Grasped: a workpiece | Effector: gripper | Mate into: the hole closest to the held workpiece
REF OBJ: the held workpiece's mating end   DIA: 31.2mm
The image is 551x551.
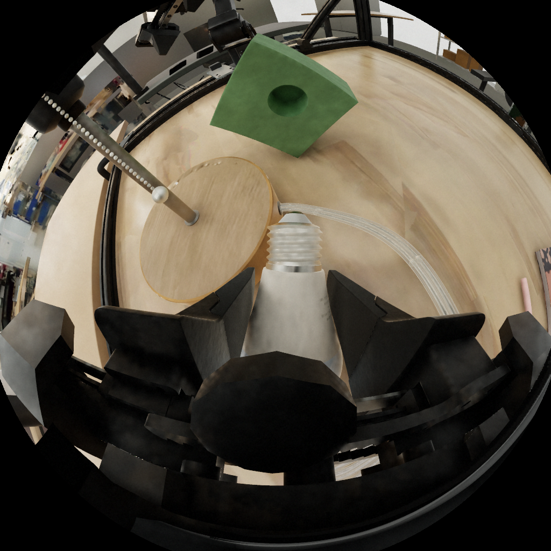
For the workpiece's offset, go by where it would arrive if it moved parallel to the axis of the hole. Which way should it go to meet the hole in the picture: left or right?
Left

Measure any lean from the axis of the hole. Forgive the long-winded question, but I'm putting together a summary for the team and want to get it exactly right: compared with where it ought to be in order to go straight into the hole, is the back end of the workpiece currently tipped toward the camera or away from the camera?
Away

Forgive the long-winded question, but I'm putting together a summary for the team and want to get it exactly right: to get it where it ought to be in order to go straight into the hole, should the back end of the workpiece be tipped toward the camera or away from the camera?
Toward

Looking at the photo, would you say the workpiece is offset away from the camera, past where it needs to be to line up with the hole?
Yes
